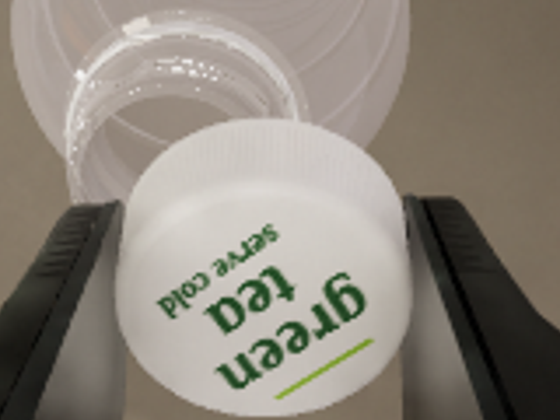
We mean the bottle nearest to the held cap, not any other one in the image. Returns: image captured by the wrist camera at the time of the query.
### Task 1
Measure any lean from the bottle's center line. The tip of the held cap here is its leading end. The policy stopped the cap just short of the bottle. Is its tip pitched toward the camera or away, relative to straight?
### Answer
Its tip is pitched toward the camera.

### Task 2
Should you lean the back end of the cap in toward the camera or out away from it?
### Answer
toward

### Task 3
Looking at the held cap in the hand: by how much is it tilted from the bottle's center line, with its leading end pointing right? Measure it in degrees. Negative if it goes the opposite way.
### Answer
-2

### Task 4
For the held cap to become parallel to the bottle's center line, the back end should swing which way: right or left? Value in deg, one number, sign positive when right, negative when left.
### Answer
-2

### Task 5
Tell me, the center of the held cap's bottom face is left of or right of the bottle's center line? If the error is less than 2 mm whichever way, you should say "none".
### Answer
right
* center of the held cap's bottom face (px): (264, 241)
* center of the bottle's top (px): (172, 184)
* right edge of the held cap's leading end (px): (402, 257)
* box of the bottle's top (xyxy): [68, 84, 278, 275]
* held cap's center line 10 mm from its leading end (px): (264, 299)
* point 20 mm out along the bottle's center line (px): (153, 269)
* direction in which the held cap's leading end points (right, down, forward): [0.02, -0.55, 0.84]
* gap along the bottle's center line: 11 mm
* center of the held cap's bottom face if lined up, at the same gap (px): (163, 227)
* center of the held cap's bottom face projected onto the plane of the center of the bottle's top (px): (266, 197)
